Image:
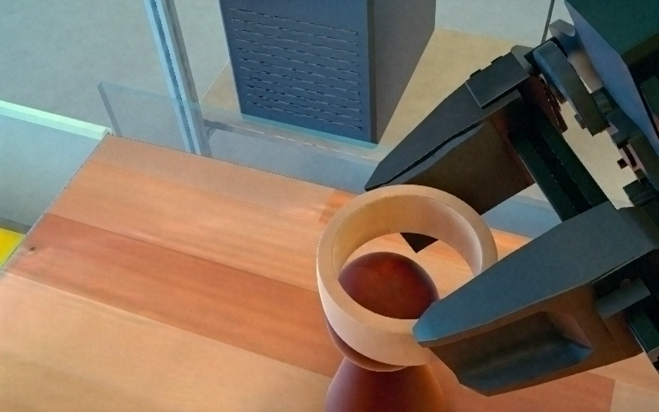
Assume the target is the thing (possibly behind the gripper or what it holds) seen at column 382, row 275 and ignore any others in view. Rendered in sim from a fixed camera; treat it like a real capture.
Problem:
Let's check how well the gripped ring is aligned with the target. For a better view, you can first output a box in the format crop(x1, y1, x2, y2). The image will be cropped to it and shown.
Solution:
crop(240, 112, 540, 412)
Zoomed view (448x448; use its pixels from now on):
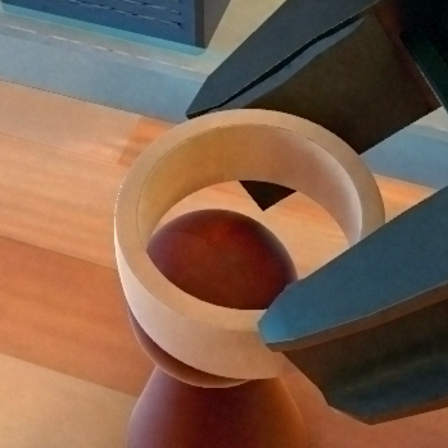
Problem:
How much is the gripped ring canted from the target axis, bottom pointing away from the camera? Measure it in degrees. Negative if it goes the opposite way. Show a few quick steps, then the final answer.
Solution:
If it were straight, the gripped ring would be seen about 35° from end-on
It's seen about 32° from end-on
Its tail end leans 35 - 32 = 3° closer to the camera, so its bottom points farther from the camera
Answer: 3
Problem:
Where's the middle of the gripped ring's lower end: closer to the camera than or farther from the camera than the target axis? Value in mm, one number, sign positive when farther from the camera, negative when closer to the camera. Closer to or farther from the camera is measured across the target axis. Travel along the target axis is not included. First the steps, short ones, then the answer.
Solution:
Bottom at [247, 265], target at [212, 243]
Gap along the axis ≈ 3.6 mm
Pushed straight on, it lands at [247, 277]
Its miss has a component of 33.5 px closer to the camera
Scale that way ≈ 4.97 px/mm
Offset = 33.5 / 4.97 = 6.7 mm
Answer: -6.7
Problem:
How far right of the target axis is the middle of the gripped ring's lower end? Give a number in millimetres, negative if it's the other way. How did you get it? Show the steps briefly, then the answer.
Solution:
Bottom at [247, 265], target at [212, 243]
Gap along the axis ≈ 3.6 mm
Pushed straight on, it lands at [247, 277]
Its miss has a component of 35.2 px right
Scale that way ≈ 6.06 px/mm
Offset = 35.2 / 6.06 = 5.8 mm
Answer: 5.8
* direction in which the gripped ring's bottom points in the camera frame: [0.07, 0.61, 0.79]
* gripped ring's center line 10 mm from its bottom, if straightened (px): [248, 228]
